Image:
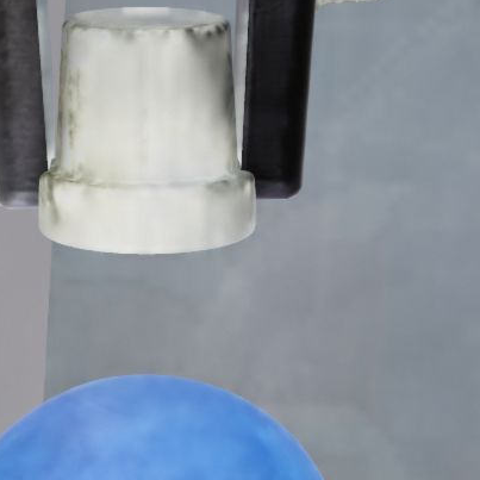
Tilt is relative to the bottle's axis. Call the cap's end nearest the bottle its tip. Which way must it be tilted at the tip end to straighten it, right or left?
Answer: left
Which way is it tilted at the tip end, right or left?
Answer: right
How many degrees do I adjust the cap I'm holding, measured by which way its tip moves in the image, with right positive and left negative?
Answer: -3°
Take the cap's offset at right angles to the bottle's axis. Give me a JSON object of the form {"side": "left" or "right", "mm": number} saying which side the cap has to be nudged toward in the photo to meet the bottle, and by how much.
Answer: {"side": "right", "mm": 0.8}
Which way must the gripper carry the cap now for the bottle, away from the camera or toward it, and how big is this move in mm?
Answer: Away from the camera, 7.1 mm.
